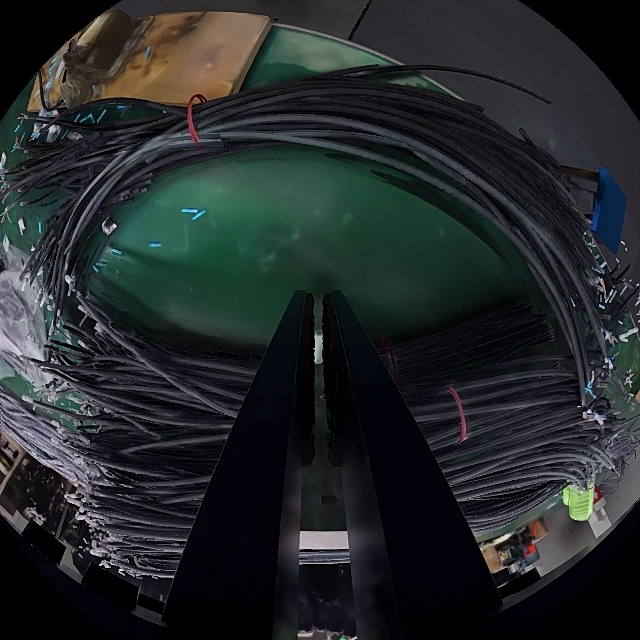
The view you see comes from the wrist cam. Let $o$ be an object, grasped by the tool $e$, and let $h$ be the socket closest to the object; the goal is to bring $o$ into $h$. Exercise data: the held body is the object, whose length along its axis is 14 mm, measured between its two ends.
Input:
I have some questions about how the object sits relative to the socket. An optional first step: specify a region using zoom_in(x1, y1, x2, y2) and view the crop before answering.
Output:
zoom_in(260, 300, 380, 420)
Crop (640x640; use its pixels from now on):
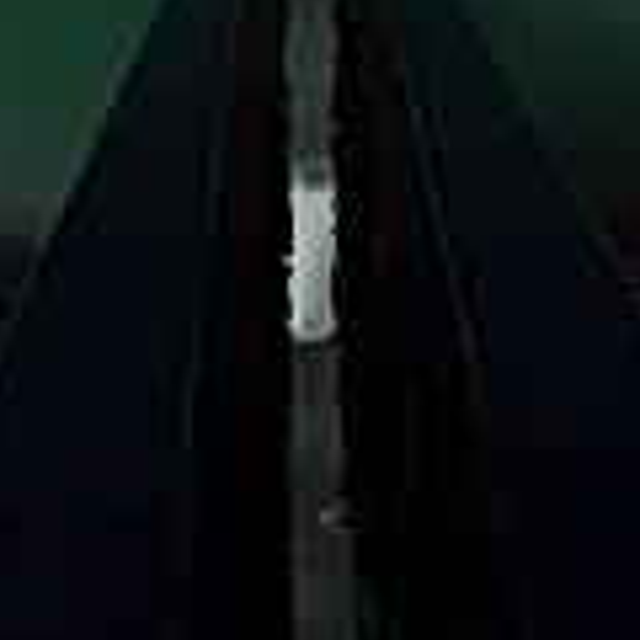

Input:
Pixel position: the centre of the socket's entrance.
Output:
(356, 522)

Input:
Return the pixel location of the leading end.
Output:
(306, 345)

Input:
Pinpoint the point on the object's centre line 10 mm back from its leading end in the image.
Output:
(309, 218)

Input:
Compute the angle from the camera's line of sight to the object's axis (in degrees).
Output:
59

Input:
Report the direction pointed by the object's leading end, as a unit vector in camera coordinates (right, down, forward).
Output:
[-0.02, 0.93, 0.36]

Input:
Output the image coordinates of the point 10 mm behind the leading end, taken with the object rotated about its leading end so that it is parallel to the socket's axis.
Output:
(308, 226)

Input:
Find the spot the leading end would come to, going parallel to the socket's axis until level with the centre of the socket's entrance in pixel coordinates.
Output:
(306, 438)

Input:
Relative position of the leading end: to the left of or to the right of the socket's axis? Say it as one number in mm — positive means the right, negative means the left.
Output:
-4

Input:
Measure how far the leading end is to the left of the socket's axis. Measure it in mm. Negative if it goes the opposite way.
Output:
4

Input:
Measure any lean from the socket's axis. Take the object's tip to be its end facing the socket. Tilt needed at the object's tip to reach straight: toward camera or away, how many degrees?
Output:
Away, 6°

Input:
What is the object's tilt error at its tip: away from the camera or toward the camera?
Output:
The tip is off by 6° toward the camera.

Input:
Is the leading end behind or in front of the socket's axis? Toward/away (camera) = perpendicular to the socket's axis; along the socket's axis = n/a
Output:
behind

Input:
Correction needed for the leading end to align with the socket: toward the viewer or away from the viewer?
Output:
toward
